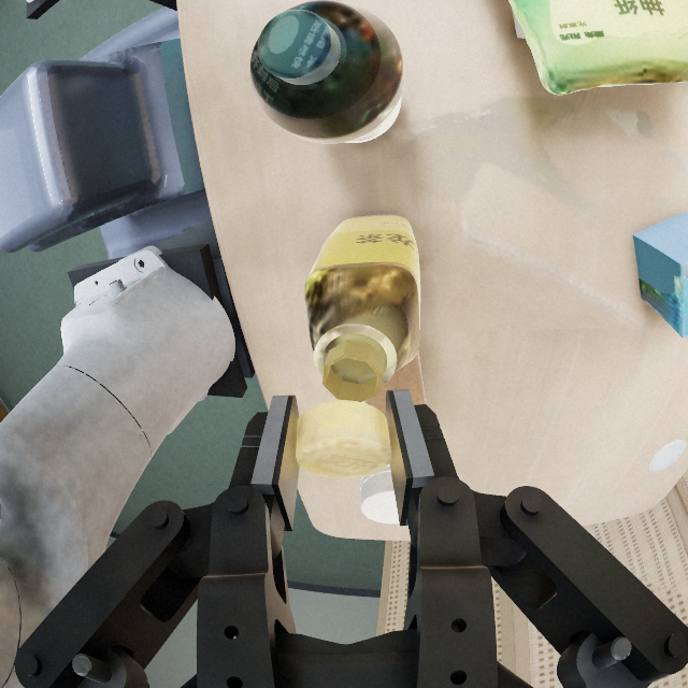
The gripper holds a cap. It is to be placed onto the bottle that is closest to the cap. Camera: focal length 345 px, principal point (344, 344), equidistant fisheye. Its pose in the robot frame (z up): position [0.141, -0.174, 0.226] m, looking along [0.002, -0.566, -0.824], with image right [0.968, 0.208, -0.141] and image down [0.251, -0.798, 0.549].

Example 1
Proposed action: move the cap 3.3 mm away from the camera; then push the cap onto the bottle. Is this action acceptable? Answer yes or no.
No. Tilt the cap's tail end 10° left and 11° toward the camera, pivoting on its leading end. Then make that move, and slide it straight on.

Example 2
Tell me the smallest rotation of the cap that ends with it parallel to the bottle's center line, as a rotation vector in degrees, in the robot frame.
[-10, -11, 0]

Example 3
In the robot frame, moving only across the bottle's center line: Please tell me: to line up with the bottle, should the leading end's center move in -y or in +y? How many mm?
-y, 3.2 mm

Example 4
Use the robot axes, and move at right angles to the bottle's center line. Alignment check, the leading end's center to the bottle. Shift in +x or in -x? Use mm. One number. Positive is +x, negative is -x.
0.7

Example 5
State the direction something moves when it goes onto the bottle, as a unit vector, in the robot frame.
[0.00, 0.00, -1.00]

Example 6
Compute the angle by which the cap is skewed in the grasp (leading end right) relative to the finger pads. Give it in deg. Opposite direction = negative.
1
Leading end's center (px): (342, 424)
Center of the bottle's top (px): (351, 380)
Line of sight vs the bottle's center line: 40°
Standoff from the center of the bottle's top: 26.9 mm
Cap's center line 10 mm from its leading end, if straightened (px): (337, 447)
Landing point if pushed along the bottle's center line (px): (352, 374)
